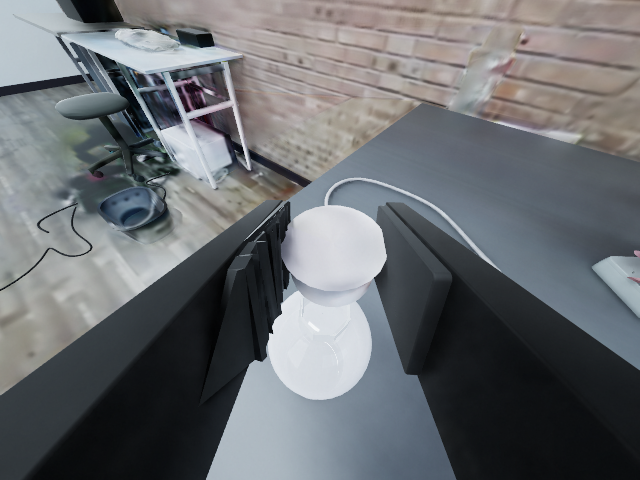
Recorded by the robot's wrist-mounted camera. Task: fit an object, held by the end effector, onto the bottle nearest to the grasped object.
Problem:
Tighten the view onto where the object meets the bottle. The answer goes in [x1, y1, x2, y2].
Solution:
[220, 200, 400, 380]
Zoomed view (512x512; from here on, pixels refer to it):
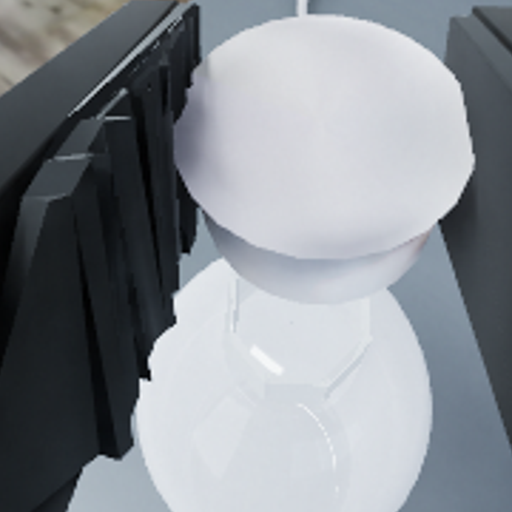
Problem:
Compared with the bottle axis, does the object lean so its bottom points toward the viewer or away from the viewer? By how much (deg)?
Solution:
1 degree away
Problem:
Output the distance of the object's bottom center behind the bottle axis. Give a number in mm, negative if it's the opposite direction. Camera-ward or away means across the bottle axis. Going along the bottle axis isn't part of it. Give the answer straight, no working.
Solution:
5.5
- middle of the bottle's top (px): (298,307)
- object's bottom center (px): (317,191)
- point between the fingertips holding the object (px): (320,104)
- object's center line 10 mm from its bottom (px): (320,150)
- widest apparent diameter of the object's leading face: 232 px
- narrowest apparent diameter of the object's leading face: 202 px
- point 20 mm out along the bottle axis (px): (307,257)
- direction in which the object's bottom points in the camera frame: [0.02, 0.62, 0.79]
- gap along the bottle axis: 29.5 mm
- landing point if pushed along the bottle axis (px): (302,277)
